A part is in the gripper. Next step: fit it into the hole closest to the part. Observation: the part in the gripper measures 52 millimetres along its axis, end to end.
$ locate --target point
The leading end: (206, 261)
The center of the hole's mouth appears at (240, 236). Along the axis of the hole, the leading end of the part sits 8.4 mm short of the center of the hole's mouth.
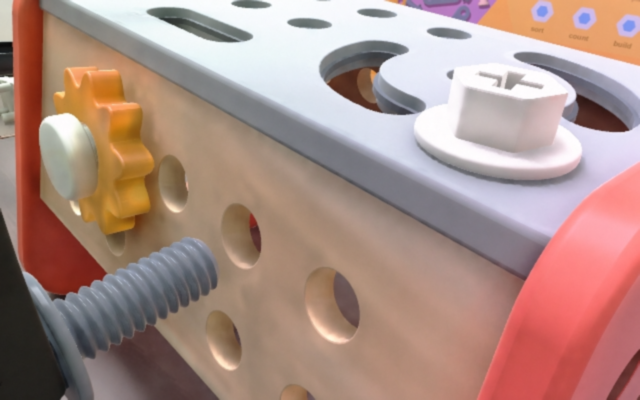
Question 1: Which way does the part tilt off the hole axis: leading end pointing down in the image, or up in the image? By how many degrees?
up, 13°
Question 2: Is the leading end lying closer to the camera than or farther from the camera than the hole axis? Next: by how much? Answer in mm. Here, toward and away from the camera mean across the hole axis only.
farther, 5.4 mm
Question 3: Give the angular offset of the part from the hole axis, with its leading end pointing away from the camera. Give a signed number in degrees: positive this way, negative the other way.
-7
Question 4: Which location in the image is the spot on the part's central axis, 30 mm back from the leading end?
(96, 318)
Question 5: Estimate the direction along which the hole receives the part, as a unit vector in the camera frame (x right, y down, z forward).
[0.71, -0.14, 0.69]
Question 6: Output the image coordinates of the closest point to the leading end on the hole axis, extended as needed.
(213, 242)
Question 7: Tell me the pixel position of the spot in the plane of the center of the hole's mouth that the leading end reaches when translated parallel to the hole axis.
(232, 254)
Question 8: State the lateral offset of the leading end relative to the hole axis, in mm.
6.9 mm
